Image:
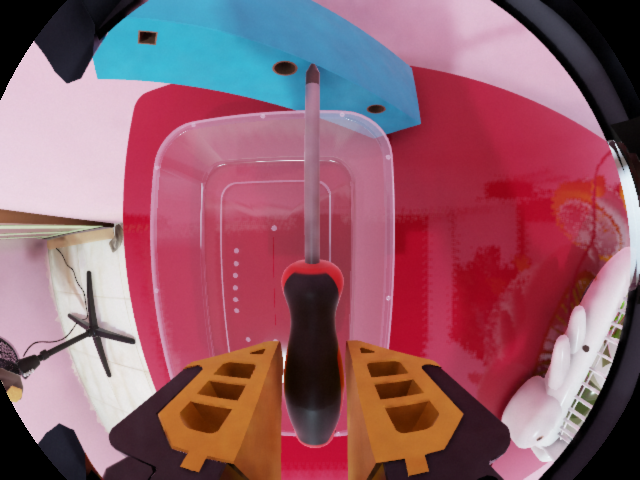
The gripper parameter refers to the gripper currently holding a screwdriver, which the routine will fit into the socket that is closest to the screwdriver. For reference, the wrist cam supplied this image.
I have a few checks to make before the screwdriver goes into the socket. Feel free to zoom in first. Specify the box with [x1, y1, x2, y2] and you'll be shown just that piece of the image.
[250, 40, 370, 160]
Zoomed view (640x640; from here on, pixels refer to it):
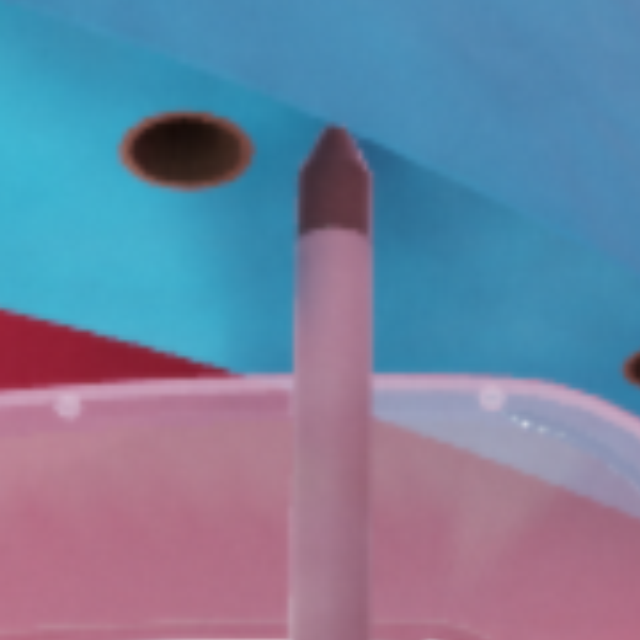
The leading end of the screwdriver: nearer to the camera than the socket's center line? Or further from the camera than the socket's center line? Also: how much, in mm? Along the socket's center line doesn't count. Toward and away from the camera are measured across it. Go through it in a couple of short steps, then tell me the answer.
Leading end at (334, 128), socket at (186, 152)
Gap along the axis ≈ 0.6 mm
Pushed straight in, it lands at (335, 122)
Its miss has a component of 33.6 px nearer to the camera
Scale that way ≈ 8.97 px/mm
Offset = 33.6 / 8.97 = 3.7 mm
Answer: nearer, 3.7 mm
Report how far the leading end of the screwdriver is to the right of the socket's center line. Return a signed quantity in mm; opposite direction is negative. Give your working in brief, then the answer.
Leading end at (334, 128), socket at (186, 152)
Gap along the axis ≈ 0.6 mm
Pushed straight in, it lands at (335, 122)
Its miss has a component of 147.2 px to the right
Scale that way ≈ 15.26 px/mm
Offset = 147.2 / 15.26 = 9.6 mm
Answer: 9.6
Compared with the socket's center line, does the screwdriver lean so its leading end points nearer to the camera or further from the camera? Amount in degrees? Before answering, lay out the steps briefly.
Leading end at (334, 128)
30 mm back along its center line: (330, 550)
If it were straight, that would be at (327, 530)
The difference has a component of 23.9 px further from the camera
At about 6.37 px/mm, that's 23.9 / 6.37 = 3.8 mm
Its back end leans asin(3.8 / 30) = 7° that way, so its leading end points nearer to the camera
Answer: nearer, 7°
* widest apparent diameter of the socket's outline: 112 px
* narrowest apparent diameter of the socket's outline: 66 px
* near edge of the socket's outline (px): (185, 117)
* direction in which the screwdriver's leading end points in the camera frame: [0.00, -0.99, -0.15]
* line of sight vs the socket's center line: 51°
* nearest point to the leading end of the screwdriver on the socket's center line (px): (185, 158)
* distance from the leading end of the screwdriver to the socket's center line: 10.3 mm
